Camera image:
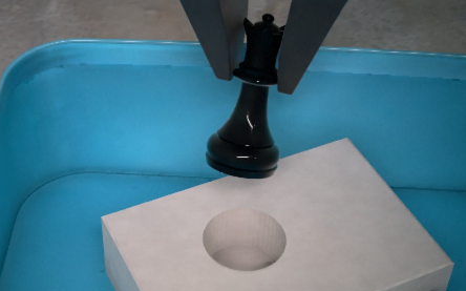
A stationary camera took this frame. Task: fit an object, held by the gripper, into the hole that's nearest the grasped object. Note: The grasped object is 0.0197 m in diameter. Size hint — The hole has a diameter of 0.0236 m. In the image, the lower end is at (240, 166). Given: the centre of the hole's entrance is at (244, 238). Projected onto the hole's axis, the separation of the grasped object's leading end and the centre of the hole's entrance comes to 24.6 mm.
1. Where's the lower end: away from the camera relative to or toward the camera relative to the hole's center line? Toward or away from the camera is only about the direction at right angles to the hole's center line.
Away
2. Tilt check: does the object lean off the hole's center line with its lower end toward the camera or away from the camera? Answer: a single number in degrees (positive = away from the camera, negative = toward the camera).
-26
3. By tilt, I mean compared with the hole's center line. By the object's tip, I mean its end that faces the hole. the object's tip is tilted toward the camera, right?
yes
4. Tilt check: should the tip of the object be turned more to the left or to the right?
right
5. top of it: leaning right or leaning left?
right
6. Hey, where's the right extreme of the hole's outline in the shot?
(286, 241)
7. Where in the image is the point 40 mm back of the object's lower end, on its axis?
(268, 18)
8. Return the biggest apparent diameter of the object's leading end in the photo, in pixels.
72 px
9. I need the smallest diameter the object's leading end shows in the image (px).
23 px
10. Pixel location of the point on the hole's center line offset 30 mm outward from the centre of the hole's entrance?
(249, 162)
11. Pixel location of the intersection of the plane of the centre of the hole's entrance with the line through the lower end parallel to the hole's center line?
(236, 228)
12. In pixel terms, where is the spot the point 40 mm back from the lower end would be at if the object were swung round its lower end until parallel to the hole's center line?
(247, 45)
